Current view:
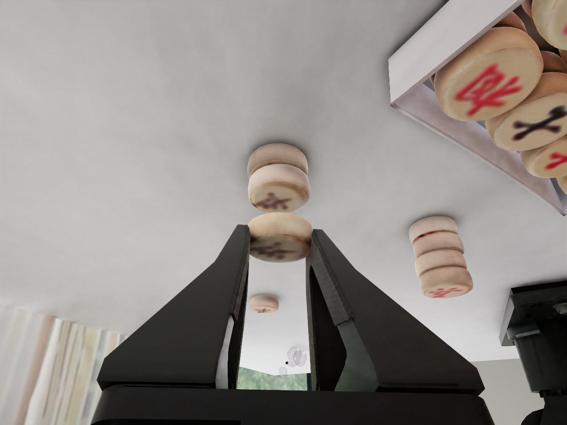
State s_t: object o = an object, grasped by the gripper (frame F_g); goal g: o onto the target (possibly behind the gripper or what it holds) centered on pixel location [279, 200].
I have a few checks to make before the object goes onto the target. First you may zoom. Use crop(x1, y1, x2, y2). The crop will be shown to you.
crop(220, 150, 350, 280)
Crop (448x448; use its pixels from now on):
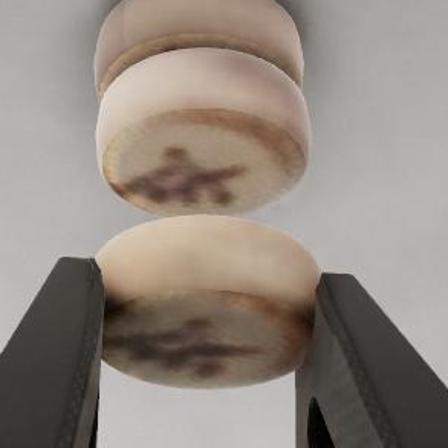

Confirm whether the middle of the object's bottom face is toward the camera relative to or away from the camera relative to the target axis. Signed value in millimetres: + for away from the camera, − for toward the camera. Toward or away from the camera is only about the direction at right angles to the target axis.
-4

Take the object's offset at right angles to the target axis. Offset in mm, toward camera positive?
4 mm

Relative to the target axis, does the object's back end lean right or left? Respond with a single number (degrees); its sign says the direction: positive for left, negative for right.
1

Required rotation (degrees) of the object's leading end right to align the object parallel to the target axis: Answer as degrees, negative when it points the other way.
-1

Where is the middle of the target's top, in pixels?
[203, 172]

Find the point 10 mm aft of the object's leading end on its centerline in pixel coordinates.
[204, 347]

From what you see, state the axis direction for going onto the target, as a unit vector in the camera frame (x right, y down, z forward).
[-0.01, -0.85, 0.52]

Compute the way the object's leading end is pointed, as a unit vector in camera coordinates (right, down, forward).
[0.01, -0.85, 0.52]

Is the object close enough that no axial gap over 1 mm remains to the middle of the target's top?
no

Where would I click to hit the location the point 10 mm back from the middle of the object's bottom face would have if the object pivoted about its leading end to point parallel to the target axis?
[206, 347]

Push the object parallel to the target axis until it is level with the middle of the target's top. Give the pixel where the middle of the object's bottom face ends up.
[205, 155]

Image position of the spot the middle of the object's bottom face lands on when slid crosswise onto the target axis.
[204, 283]
